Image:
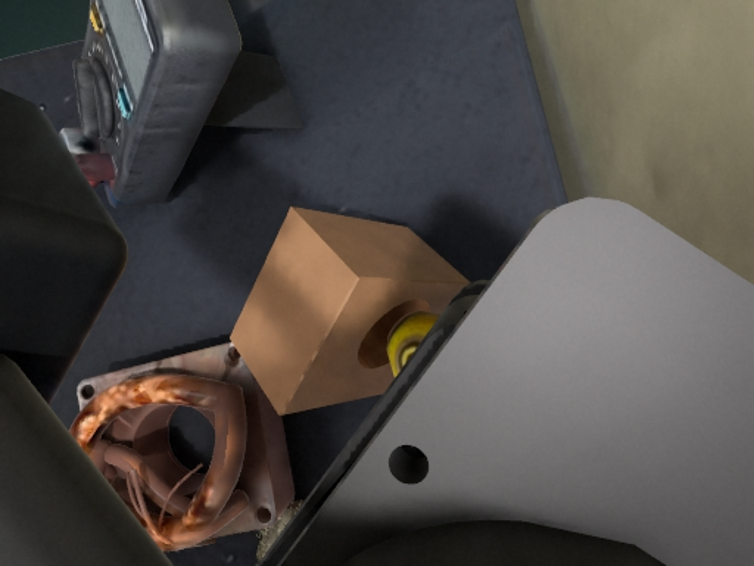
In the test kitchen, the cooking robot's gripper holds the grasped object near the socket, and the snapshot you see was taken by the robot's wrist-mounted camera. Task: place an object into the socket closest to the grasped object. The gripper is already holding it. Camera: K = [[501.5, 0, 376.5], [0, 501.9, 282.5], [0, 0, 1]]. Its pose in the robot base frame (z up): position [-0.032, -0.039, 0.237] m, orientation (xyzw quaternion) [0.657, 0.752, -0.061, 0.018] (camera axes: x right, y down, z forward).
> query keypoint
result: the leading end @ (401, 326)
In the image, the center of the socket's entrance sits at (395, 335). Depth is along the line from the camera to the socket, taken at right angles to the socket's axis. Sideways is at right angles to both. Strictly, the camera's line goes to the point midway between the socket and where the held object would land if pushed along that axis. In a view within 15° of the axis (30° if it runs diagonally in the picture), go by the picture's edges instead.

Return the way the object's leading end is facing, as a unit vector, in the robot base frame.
[-0.53, -0.79, -0.32]
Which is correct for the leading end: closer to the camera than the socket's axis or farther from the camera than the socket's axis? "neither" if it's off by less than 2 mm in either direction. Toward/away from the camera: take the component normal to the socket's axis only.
Closer
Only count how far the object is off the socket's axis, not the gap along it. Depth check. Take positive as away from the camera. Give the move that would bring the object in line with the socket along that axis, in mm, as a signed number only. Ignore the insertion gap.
+7.2
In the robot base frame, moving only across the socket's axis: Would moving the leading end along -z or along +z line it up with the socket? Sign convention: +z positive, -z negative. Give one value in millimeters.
-6.2
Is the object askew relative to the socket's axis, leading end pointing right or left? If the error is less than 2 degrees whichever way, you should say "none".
Left
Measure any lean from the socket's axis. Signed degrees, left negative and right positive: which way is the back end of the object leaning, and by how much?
+4°
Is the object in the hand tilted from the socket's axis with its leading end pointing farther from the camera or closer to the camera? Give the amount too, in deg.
7 degrees closer
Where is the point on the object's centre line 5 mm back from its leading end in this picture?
(411, 336)
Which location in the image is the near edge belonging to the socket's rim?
(379, 318)
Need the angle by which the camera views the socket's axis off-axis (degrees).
63
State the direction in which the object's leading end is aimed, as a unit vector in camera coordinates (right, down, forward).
[-0.67, -0.60, 0.43]
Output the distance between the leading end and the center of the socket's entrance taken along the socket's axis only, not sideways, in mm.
3.0
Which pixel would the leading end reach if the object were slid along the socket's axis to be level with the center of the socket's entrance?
(395, 321)
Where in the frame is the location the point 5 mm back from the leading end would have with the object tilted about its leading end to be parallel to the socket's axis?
(410, 337)
